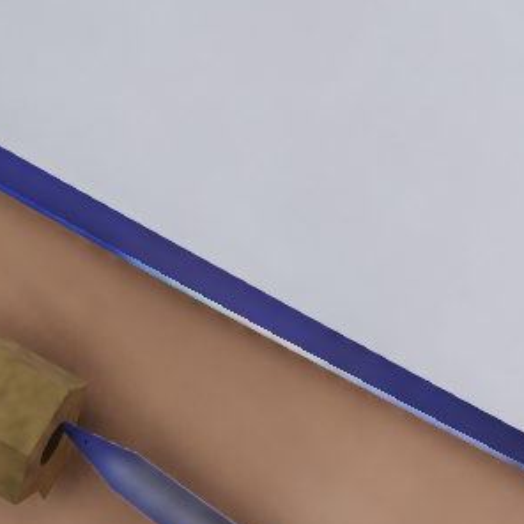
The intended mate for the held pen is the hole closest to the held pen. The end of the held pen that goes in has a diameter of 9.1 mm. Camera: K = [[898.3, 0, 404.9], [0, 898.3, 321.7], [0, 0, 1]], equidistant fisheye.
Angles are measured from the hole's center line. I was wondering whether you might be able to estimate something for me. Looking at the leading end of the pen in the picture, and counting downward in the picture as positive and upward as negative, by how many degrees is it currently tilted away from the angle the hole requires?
-9°

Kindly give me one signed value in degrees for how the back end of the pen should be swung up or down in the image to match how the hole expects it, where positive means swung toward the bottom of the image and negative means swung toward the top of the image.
-9°

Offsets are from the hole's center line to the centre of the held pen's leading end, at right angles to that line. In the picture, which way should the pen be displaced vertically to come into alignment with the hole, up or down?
Down

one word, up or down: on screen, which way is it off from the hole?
up

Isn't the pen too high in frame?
Yes

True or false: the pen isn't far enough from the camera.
True

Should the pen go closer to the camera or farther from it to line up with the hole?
Farther
